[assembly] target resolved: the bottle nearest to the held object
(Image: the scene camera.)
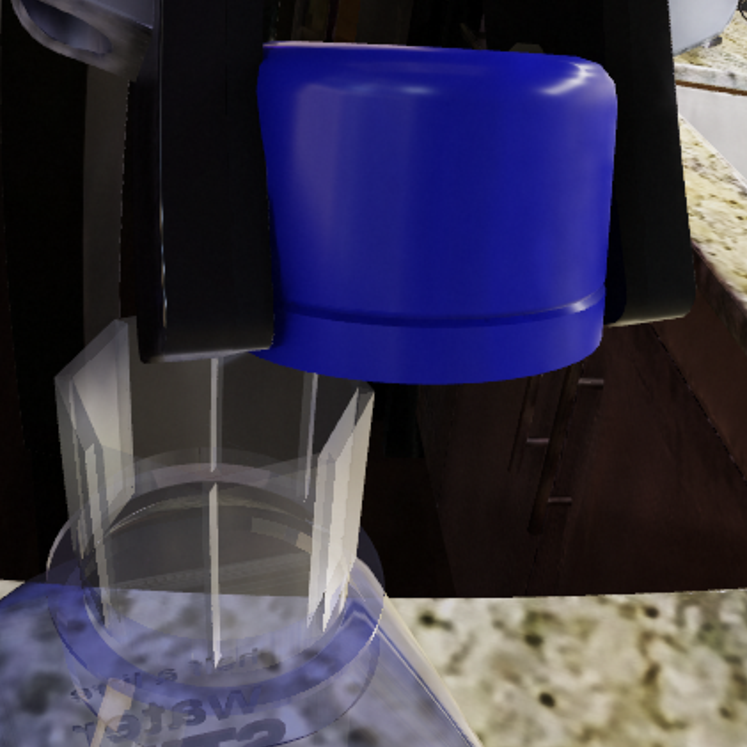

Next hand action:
Swing the held object's back end 5° to the right and 15° nearer to the camera, pivoting on its lower end. Move the held object 15.8 mm to the left and 4.9 mm nearer to the camera. Then slide it straight on.
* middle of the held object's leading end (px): (411, 321)
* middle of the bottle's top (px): (213, 384)
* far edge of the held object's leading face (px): (404, 277)
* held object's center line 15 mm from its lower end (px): (419, 140)
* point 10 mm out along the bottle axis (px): (217, 275)
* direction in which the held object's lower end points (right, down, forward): [-0.07, 0.97, 0.24]
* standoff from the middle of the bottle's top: 4.8 mm
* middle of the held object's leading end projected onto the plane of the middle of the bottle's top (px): (404, 368)
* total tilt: 16°
